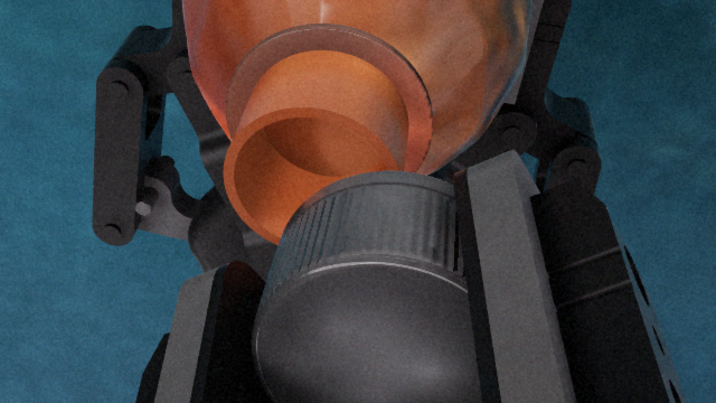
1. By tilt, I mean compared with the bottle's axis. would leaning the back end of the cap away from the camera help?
yes
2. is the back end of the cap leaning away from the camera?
no
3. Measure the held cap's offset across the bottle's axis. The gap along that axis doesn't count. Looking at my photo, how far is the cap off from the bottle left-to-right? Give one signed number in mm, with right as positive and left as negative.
+12.9 mm
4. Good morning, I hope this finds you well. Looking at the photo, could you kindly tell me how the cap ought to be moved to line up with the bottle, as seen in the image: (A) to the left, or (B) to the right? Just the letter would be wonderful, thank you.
A
